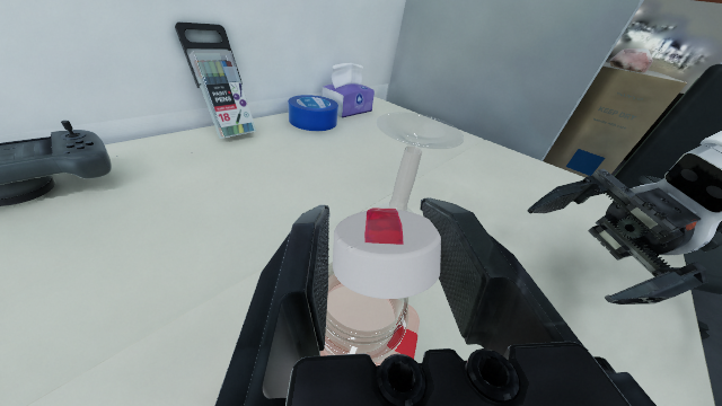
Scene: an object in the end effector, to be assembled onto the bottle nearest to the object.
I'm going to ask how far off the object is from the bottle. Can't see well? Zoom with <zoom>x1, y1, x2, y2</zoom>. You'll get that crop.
<zoom>270, 190, 480, 400</zoom>
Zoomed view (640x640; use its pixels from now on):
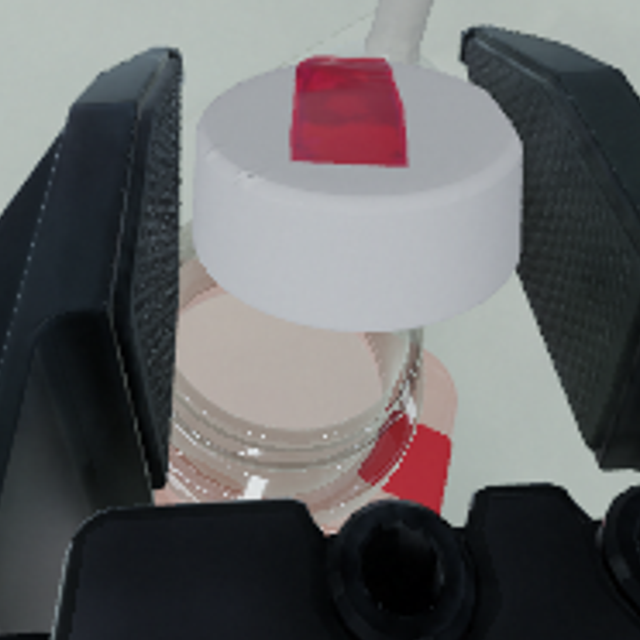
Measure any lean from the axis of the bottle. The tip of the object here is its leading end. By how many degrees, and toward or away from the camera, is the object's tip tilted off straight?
14 degrees, toward the camera.
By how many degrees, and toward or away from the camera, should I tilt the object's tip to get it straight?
14 degrees, away from the camera.
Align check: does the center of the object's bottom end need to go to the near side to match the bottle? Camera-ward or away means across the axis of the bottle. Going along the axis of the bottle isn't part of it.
yes
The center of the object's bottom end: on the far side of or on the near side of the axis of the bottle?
far side
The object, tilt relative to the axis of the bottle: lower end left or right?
right
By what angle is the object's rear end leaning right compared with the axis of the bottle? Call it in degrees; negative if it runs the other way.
-12
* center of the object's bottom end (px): (355, 221)
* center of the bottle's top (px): (287, 300)
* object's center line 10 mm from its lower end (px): (355, 150)
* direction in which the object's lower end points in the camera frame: [0.02, 0.93, 0.35]
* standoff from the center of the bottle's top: 10 mm
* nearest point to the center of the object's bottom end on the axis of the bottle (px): (298, 252)
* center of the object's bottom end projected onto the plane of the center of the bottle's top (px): (341, 268)
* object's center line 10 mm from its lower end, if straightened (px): (371, 166)
